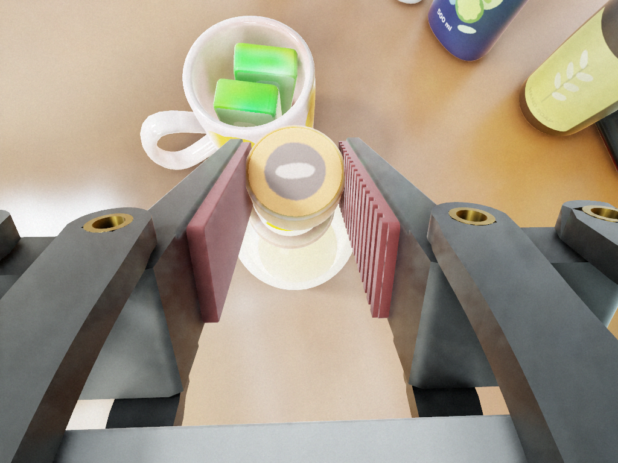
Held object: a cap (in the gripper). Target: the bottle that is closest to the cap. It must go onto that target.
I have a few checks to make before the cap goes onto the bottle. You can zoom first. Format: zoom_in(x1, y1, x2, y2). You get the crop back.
zoom_in(210, 100, 400, 290)
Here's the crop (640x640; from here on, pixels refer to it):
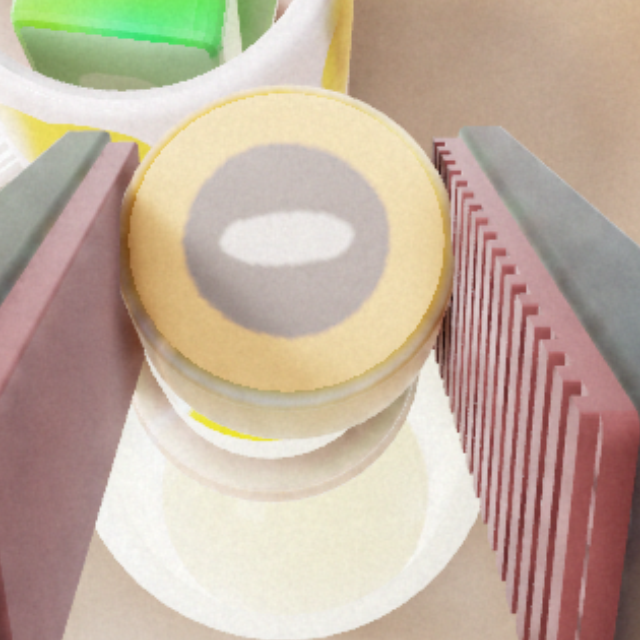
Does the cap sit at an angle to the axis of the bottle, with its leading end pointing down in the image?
Yes
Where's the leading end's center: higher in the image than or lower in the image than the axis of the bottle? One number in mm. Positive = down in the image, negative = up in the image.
-3.3
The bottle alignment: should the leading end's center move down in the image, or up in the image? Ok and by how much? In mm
Down, 3.3 mm
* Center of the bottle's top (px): (270, 343)
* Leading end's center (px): (288, 287)
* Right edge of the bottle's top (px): (418, 344)
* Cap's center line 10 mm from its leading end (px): (287, 252)
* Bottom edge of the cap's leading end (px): (287, 440)
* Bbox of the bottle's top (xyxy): [124, 204, 417, 489]
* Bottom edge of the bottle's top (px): (269, 490)
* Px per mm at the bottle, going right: 8.9
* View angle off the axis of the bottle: 14°
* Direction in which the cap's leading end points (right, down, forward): [-0.03, 0.20, 0.98]
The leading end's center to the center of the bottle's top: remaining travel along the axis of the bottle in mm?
Can't tell exactly from nearly end-on: roughly 4 to 18 mm. A look from the side would settle it.
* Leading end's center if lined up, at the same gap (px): (266, 317)
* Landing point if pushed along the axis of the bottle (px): (291, 315)
